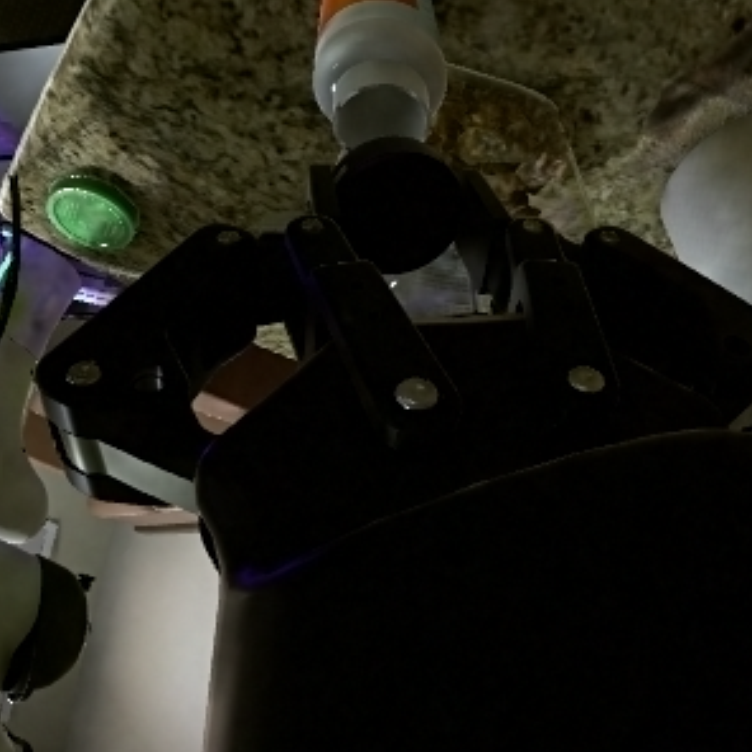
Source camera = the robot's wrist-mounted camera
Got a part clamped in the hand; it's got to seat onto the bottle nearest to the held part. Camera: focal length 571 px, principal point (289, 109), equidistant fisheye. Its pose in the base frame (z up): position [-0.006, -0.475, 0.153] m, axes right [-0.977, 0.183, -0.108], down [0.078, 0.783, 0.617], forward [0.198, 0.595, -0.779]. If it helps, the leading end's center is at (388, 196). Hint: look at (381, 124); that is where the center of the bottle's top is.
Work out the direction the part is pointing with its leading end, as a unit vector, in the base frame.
[0.20, 0.32, -0.93]
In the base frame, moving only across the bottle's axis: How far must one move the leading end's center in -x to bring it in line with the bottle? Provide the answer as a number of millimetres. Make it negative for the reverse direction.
-1.6
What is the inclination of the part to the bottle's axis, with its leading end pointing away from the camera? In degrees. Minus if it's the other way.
19.4
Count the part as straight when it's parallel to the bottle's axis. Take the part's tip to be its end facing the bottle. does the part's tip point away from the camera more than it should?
yes
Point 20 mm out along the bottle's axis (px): (382, 165)
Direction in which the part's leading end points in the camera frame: [-0.03, -0.31, 0.95]
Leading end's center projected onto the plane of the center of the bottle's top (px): (387, 131)
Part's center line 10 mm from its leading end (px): (395, 211)
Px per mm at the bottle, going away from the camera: 2.3
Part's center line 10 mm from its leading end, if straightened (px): (389, 221)
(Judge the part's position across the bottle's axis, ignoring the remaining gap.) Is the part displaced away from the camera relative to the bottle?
Yes
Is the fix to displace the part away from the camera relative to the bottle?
No
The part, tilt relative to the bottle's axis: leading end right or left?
Left
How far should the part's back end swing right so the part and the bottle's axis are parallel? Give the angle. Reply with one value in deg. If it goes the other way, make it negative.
-10.3
